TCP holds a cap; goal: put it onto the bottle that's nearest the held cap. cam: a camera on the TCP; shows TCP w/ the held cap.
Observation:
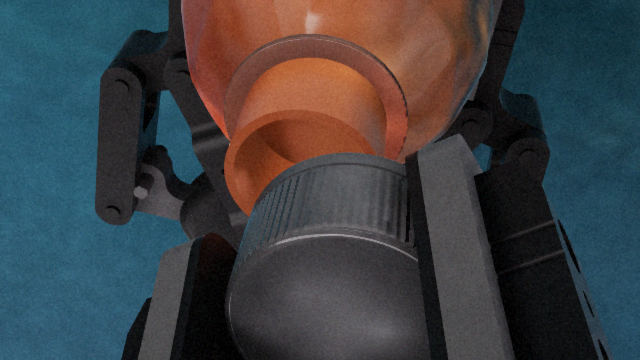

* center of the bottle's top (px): (302, 178)
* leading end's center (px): (353, 244)
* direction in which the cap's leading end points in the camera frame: [0.11, -0.53, 0.84]
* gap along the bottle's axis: 1.46 cm
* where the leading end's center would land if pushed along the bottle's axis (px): (359, 182)
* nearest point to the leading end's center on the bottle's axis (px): (289, 239)
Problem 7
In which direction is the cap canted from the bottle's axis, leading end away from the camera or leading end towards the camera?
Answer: away
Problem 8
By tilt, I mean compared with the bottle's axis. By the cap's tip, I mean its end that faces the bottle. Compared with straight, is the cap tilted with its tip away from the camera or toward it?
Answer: It's tilted with its tip away from the camera.
